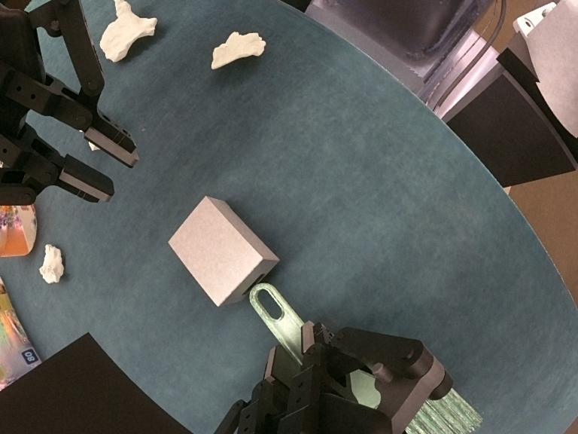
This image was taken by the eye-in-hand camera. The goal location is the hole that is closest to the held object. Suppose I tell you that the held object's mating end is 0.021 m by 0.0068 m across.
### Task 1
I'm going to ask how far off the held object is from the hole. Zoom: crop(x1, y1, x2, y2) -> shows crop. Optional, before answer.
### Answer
crop(240, 230, 360, 350)
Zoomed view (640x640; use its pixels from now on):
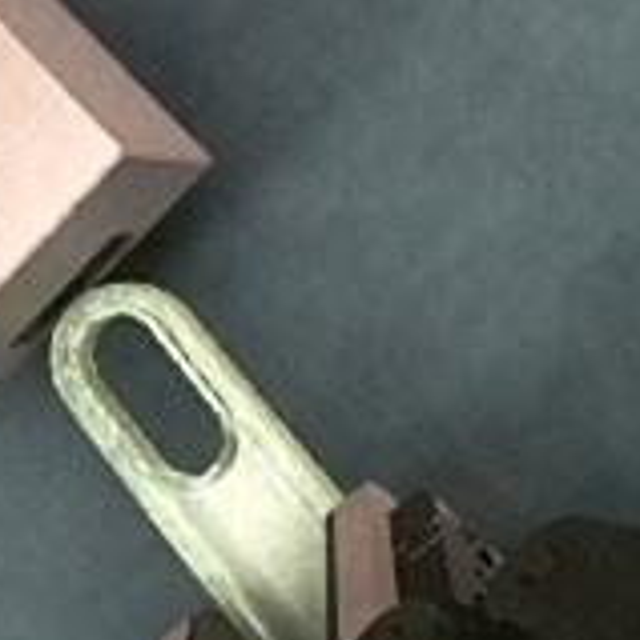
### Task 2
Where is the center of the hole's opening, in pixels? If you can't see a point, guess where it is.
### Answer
(70, 290)
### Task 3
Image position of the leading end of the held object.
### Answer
(82, 299)
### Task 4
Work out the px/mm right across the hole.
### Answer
7.4
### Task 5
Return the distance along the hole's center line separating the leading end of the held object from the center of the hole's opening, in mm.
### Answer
1.4
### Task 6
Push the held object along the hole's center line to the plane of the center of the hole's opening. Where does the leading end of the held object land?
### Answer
(76, 292)
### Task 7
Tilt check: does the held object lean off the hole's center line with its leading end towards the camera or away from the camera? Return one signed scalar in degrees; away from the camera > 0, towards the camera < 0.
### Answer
0.9
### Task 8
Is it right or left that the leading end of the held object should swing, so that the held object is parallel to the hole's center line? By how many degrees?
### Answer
5.6 degrees left
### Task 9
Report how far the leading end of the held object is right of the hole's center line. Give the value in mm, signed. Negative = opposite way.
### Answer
0.4
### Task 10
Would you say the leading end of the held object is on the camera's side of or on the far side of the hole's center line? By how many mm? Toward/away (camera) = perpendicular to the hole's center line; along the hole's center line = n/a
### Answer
Unclear from this view: somewhere between 6.0 mm to the camera's side and 5.0 mm to the far side. A closer look or another angle would help.
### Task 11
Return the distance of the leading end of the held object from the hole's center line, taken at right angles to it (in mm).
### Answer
2.9
